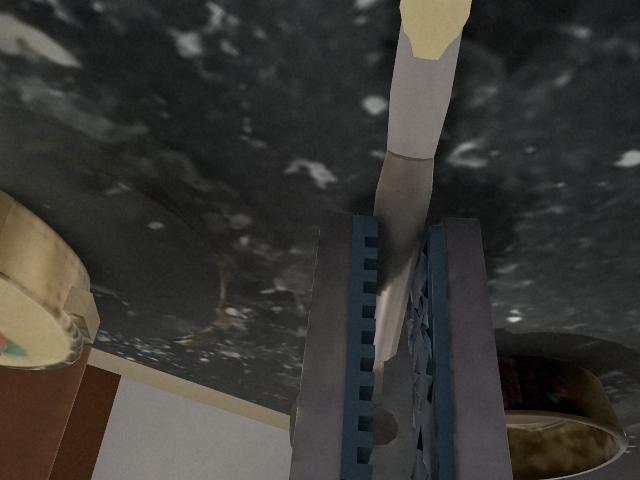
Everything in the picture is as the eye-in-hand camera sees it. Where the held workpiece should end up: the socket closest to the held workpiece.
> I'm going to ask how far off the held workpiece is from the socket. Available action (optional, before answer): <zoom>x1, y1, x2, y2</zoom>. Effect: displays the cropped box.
<zoom>260, 330, 410, 480</zoom>
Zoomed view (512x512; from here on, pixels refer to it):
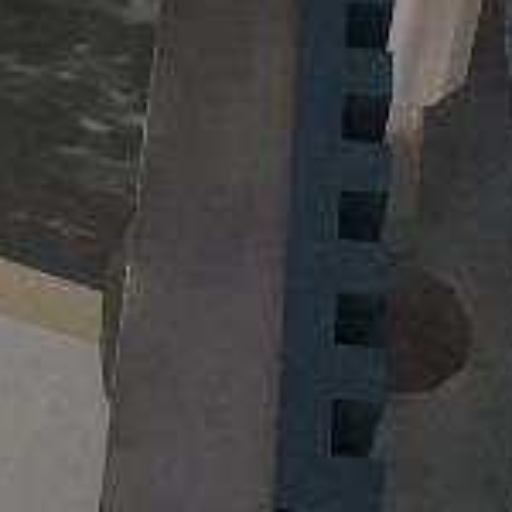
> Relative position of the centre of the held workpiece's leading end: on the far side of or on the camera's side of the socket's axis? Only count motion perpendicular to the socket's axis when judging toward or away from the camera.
far side
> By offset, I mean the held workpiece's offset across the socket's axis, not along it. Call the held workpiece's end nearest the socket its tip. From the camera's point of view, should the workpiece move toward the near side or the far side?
Toward the near side.
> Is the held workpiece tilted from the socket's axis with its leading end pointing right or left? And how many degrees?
right, 2°
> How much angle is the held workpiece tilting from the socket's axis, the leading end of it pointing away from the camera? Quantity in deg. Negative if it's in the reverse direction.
-4
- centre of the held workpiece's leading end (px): [377, 205]
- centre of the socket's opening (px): [401, 327]
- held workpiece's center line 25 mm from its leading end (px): [405, 36]
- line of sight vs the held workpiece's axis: 26°
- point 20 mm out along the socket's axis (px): [431, 231]
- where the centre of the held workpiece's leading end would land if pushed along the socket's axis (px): [373, 222]
